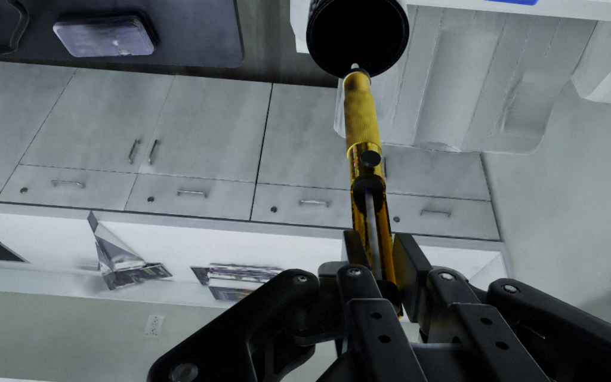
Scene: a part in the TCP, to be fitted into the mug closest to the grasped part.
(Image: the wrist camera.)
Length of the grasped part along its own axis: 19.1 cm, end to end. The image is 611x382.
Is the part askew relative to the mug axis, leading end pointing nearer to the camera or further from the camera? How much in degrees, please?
7.5° further
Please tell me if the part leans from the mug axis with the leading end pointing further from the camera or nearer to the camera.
further
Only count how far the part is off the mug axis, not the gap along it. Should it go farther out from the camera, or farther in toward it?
Farther out from the camera, 14.3 mm.
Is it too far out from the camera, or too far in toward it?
Too far in toward the camera, 14.3 mm.
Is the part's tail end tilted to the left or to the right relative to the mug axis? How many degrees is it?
3.3° right
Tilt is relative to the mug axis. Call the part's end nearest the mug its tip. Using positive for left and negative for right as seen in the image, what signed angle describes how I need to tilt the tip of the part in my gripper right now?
-3.3°
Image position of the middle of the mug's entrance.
(356, 40)
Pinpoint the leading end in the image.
(354, 66)
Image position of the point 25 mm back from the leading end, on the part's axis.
(356, 85)
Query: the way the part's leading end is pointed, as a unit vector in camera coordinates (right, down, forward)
[0.03, -0.75, 0.66]
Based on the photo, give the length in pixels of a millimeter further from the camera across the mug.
1.0
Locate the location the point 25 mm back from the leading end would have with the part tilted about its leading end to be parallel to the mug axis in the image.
(354, 89)
